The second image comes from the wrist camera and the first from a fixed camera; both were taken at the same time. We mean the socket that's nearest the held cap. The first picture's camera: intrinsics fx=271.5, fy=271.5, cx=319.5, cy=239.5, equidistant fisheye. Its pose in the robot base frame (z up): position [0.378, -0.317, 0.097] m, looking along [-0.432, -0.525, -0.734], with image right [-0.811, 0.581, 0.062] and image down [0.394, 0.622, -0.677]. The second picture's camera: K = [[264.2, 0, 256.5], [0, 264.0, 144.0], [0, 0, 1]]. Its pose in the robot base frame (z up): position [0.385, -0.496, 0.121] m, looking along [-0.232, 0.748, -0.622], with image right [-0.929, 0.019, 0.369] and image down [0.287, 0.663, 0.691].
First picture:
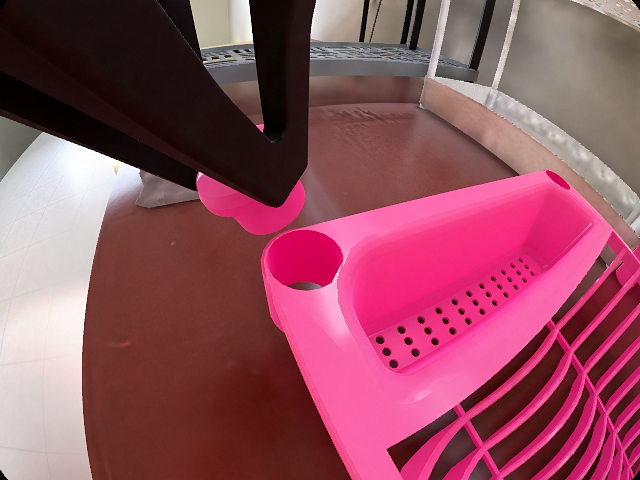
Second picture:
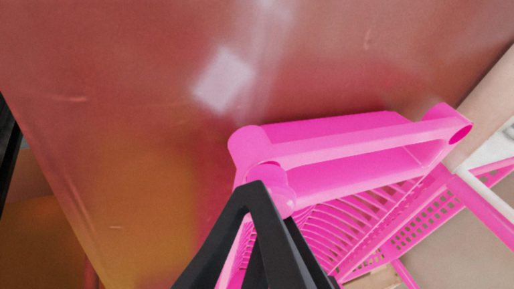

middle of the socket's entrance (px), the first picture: (305, 257)
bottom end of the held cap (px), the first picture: (271, 204)
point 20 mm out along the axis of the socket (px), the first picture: (307, 208)
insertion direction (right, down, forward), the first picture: [-0.06, 0.68, 0.73]
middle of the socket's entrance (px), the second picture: (263, 174)
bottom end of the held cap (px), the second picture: (266, 176)
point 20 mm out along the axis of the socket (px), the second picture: (276, 200)
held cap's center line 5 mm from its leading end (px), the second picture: (267, 184)
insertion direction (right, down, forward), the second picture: [-0.37, -0.69, 0.62]
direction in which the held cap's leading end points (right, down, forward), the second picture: [0.01, -0.70, 0.71]
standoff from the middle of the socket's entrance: 12.2 mm
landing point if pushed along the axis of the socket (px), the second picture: (258, 160)
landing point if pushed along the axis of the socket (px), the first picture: (273, 232)

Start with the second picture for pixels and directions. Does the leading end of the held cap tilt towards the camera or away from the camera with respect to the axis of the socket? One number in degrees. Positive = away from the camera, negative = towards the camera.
+10

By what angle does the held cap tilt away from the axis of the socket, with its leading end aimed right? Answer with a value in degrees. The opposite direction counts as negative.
+20

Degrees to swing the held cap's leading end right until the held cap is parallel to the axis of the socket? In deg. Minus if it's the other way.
-20

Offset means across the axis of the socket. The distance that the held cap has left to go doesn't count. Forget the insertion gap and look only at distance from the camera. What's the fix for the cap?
Move it away from the camera.

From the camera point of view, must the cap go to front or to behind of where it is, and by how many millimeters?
To behind, 15.1 mm
